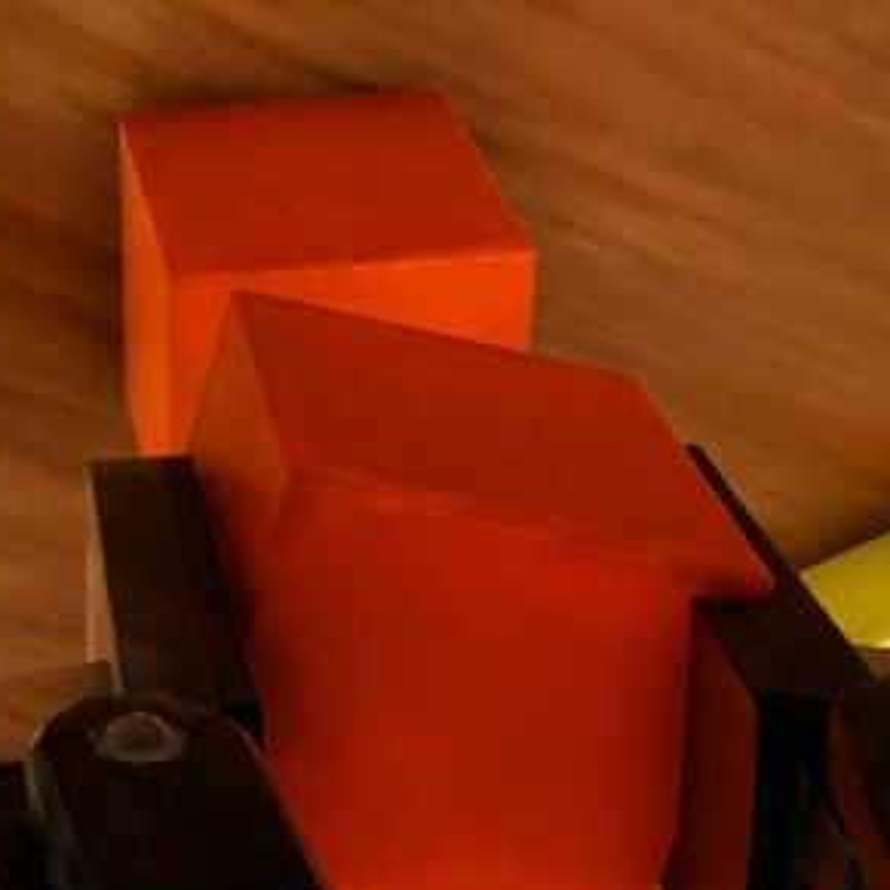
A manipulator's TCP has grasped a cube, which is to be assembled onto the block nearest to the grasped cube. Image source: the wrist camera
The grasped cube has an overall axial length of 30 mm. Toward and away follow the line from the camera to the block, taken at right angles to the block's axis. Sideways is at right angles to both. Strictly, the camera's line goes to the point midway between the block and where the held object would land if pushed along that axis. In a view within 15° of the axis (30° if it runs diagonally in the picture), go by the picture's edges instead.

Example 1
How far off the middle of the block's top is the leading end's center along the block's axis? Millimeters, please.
23 mm
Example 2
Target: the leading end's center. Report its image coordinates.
(377, 512)
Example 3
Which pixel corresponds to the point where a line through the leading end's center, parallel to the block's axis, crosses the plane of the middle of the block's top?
(312, 345)
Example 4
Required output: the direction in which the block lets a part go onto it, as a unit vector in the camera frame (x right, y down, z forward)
[-0.04, -0.48, 0.87]
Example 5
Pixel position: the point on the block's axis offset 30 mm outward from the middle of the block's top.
(440, 657)
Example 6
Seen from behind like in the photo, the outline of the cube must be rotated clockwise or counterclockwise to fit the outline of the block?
counterclockwise
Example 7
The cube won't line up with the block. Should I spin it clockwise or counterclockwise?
Spin it 17° counterclockwise.
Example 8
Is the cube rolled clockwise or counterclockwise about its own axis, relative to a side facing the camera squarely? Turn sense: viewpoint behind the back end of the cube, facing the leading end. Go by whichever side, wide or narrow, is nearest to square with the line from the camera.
clockwise
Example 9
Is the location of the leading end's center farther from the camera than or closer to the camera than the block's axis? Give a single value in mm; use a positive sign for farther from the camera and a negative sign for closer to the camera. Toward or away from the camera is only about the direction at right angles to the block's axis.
-8
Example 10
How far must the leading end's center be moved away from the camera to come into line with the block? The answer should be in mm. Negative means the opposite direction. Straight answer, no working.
8
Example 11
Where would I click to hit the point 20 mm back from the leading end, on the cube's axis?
(430, 651)
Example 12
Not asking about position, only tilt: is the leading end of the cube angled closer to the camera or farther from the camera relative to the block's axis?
farther
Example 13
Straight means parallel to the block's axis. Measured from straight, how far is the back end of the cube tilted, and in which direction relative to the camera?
10°, toward the camera
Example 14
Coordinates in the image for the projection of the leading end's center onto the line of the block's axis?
(416, 594)
